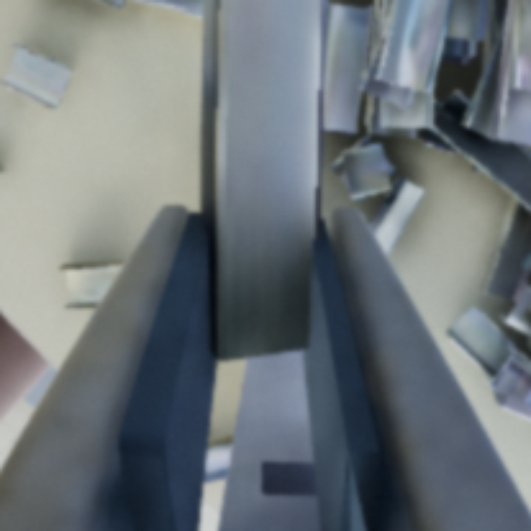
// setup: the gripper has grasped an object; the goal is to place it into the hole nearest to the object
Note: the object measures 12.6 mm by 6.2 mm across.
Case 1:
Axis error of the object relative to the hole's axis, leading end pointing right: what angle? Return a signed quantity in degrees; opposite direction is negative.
1
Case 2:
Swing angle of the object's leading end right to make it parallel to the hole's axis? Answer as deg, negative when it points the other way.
-1
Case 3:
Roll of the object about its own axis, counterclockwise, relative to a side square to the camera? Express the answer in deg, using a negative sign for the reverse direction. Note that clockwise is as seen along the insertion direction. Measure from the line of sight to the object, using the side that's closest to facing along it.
23
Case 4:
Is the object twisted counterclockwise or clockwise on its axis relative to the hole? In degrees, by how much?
26° counterclockwise
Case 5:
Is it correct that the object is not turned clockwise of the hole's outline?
Yes
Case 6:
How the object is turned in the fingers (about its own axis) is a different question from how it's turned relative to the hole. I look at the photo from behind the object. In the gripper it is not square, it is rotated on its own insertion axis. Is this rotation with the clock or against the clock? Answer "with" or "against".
against
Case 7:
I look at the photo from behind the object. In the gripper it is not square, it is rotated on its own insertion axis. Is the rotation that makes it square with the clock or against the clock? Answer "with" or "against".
with
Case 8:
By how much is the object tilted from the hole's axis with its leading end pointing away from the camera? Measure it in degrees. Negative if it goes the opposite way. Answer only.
0
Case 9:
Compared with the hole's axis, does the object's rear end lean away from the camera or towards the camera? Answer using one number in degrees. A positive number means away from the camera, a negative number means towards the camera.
0
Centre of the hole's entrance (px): (315, 478)
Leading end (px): (260, 345)
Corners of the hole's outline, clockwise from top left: (261, 461), (366, 463), (372, 496), (259, 494)
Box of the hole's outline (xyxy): [259, 461, 372, 496]
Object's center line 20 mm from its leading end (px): (261, 179)
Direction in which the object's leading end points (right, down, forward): [-0.02, 0.99, 0.15]
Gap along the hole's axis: 19 mm
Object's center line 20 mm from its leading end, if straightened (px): (264, 179)
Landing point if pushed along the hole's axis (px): (258, 477)
